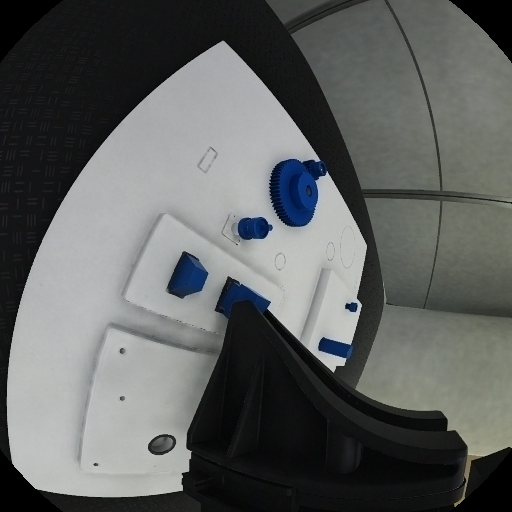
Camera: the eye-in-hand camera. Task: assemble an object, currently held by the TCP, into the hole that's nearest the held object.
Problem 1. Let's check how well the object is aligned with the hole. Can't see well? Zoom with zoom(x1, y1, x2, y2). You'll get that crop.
zoom(170, 240, 270, 340)
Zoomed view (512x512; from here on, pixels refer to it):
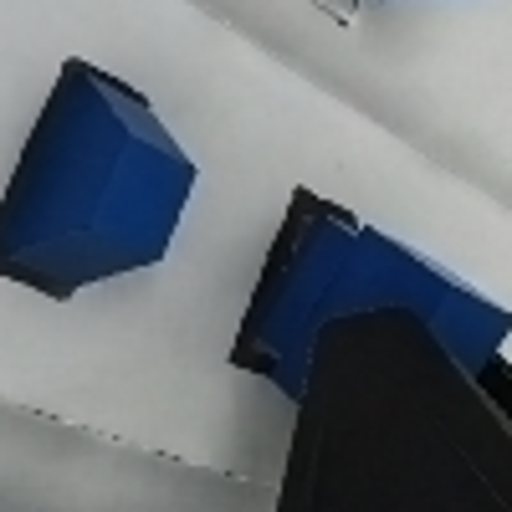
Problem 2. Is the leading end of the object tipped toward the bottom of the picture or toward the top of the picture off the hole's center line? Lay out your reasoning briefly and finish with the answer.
Leading end at (305, 279)
10 mm back along its center line: (350, 316)
If it were straight, that would be at (359, 294)
The difference has a component of 23.4 px toward the bottom of the picture
At about 8.53 px/mm, that's 23.4 / 8.53 = 2.7 mm
Its tail end leans asin(2.7 / 10) = 16° that way, so its leading end points toward the top of the picture
Answer: up
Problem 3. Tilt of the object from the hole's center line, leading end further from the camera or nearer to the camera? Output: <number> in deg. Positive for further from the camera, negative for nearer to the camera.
0
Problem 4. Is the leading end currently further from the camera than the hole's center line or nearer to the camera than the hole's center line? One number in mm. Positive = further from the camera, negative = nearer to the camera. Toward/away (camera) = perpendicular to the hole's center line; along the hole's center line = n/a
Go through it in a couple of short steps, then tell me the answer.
Leading end at (305, 279), hole at (306, 292)
Gap along the axis ≈ 2.8 mm
Pushed straight in, it lands at (292, 275)
Its miss has a component of 18.4 px nearer to the camera
Scale that way ≈ 6.1 px/mm
Offset = 18.4 / 6.1 = 3.0 mm
Answer: -3.0
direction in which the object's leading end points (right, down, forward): [-0.61, -0.30, 0.73]
